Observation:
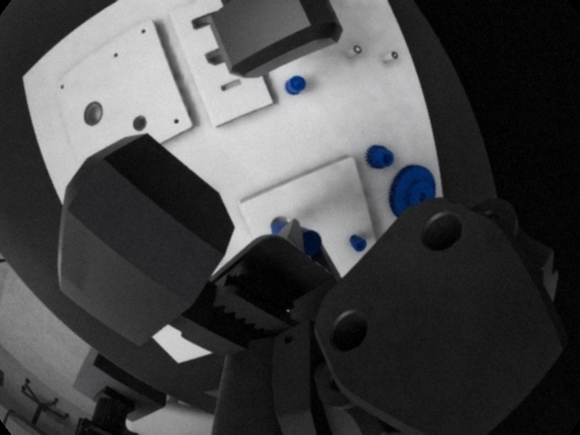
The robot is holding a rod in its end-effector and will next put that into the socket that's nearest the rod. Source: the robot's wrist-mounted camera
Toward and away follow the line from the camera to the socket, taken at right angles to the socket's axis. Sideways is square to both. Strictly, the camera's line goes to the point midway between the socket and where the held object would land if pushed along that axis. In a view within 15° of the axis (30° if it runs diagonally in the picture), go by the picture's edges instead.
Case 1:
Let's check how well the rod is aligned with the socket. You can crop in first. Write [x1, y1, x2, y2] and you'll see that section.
[230, 180, 340, 290]
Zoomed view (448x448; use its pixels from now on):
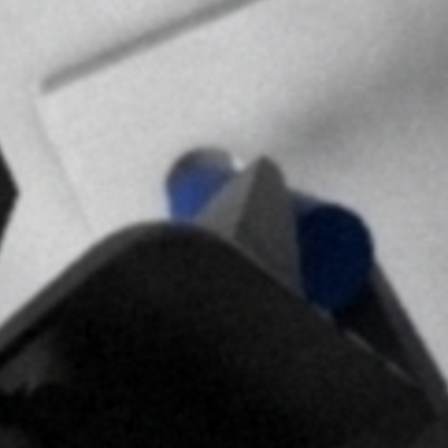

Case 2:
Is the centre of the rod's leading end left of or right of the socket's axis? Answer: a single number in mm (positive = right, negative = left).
-1.3

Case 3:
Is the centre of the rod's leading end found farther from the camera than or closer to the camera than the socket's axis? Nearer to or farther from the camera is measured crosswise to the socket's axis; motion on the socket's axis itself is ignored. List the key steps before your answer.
Leading end at (208, 204), socket at (206, 185)
Gap along the axis ≈ 18.4 mm
Pushed straight in, it lands at (192, 172)
Its miss has a component of 18.6 px closer to the camera
Scale that way ≈ 4.5 px/mm
Offset = 18.6 / 4.5 = 4.1 mm
=> closer

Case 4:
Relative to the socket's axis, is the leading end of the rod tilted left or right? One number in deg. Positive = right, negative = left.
-14
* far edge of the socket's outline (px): (223, 218)
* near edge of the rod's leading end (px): (188, 168)
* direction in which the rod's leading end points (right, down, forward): [-0.38, -0.12, 0.92]
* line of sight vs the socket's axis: 22°
